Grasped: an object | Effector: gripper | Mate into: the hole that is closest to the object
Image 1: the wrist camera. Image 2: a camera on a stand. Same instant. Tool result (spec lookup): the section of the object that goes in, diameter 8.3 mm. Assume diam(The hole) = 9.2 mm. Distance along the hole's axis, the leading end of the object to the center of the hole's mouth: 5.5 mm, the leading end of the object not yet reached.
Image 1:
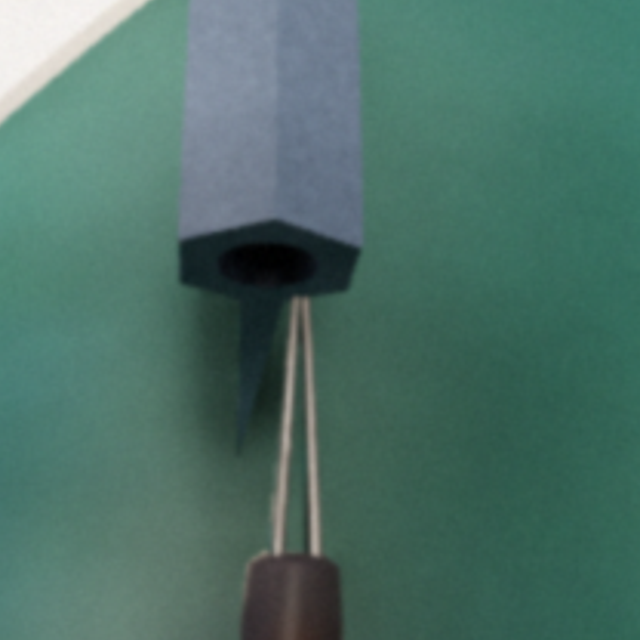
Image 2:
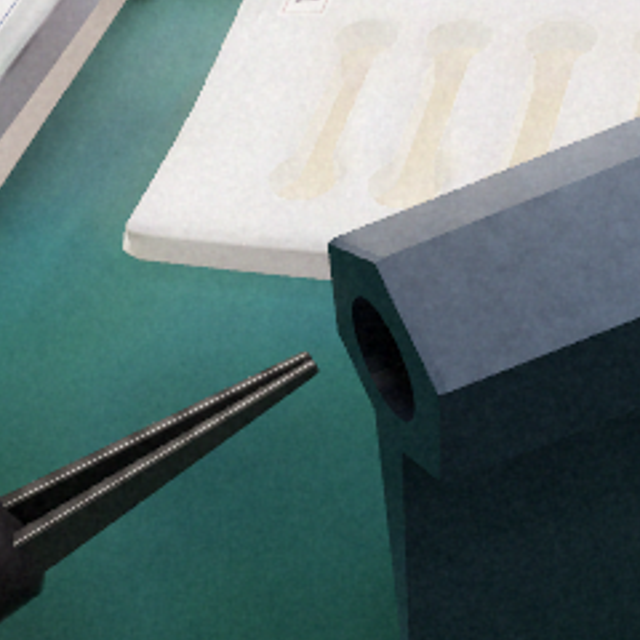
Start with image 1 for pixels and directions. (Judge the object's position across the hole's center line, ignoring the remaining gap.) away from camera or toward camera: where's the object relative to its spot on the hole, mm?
toward camera, 5 mm

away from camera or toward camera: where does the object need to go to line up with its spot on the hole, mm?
away from camera, 5 mm

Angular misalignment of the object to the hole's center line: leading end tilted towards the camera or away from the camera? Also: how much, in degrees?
14 degrees towards

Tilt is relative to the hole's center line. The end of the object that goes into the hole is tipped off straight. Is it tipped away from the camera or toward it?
toward

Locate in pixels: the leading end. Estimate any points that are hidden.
[300, 296]

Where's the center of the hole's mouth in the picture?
[267, 265]

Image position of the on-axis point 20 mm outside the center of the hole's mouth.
[264, 474]

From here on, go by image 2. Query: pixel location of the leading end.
[313, 360]

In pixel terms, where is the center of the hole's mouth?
[382, 359]

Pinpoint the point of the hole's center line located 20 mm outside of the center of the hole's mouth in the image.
[108, 467]

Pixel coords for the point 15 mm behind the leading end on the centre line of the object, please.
[112, 480]

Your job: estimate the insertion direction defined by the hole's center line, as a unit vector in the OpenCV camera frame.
[0.93, -0.37, -0.03]

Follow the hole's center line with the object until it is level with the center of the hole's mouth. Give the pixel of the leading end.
[396, 328]

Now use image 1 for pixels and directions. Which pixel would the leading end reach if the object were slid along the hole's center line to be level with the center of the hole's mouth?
[301, 239]
